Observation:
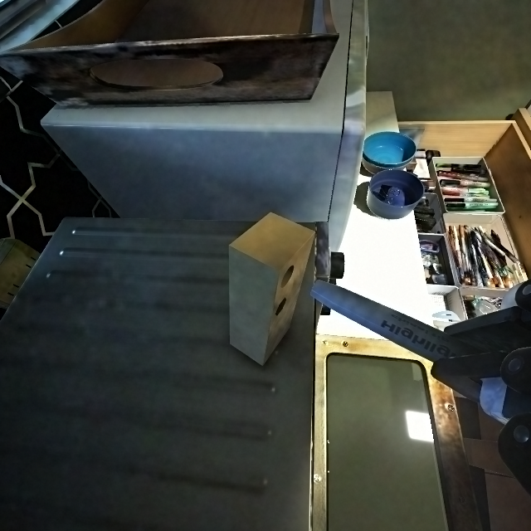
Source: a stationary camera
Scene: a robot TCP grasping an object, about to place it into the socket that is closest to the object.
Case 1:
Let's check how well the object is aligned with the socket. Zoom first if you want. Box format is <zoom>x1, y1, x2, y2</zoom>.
<zoom>230, 220, 380, 370</zoom>
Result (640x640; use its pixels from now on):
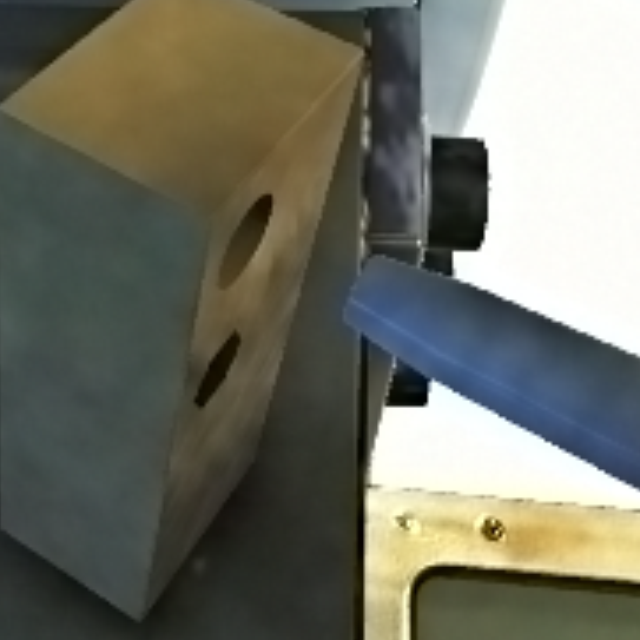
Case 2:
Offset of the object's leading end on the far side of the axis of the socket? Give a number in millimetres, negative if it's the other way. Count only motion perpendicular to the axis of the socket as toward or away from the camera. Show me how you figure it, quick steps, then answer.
Leading end at (359, 287), socket at (245, 241)
Gap along the axis ≈ 15.5 mm
Pushed straight in, it lands at (250, 230)
Its miss has a component of 1.1 px closer to the camera
Scale that way ≈ 1.99 px/mm
Offset = 1.1 / 1.99 = 0.6 mm
Answer: -0.6
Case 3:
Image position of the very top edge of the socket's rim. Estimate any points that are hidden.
(270, 193)
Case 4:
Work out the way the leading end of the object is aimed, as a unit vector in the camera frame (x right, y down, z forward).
[-0.83, -0.41, 0.37]
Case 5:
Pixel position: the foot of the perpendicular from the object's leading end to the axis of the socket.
(354, 298)
